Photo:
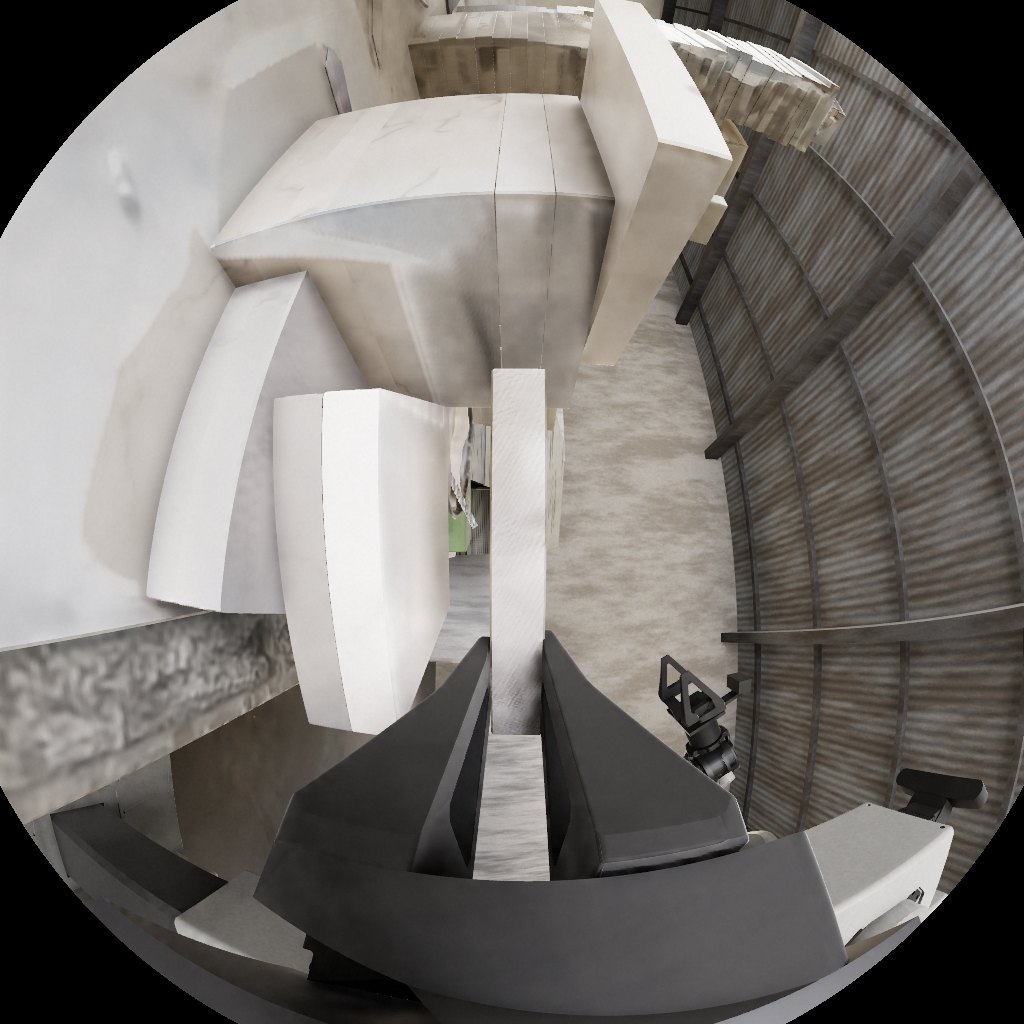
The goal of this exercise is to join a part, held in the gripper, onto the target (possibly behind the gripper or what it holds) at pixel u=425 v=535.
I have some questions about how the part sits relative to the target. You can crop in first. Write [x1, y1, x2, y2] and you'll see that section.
[100, 270, 670, 840]
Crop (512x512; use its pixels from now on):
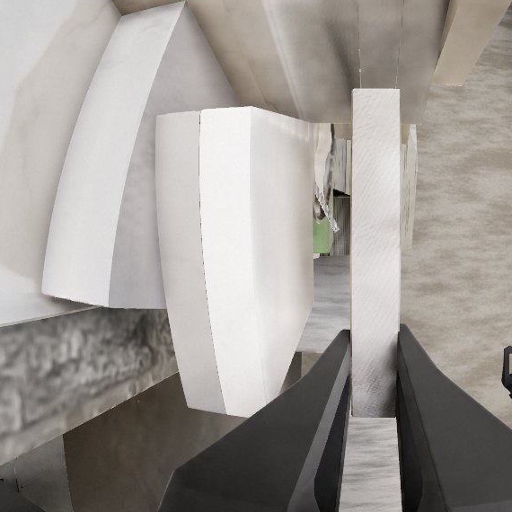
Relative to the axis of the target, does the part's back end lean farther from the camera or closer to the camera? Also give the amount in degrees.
Closer, 1°
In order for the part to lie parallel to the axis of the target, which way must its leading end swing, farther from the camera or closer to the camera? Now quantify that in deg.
Closer, 1°
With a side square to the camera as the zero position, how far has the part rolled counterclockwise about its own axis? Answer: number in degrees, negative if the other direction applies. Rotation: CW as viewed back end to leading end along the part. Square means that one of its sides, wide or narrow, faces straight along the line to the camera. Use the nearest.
6
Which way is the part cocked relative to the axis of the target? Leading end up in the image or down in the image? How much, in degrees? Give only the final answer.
0°
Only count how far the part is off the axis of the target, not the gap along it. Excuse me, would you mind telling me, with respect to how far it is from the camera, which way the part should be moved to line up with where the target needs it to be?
Nearer the camera
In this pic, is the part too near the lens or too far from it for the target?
Too far
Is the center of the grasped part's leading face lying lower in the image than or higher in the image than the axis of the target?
Lower
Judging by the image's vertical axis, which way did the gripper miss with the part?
Down
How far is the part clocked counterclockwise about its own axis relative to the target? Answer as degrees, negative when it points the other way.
-10
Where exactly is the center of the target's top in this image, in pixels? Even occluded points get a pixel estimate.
(292, 238)
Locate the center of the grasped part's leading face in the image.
(359, 245)
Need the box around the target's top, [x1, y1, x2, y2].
[245, 95, 315, 422]
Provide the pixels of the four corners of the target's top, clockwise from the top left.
(245, 95), (313, 123), (315, 300), (270, 422)
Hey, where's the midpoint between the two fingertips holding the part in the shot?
(373, 340)
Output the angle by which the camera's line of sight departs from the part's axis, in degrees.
87°
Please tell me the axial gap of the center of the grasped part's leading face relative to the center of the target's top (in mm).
26.8 mm
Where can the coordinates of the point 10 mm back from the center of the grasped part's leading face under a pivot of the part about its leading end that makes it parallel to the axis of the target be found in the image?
(383, 246)
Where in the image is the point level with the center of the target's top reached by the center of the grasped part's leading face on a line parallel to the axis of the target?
(296, 244)
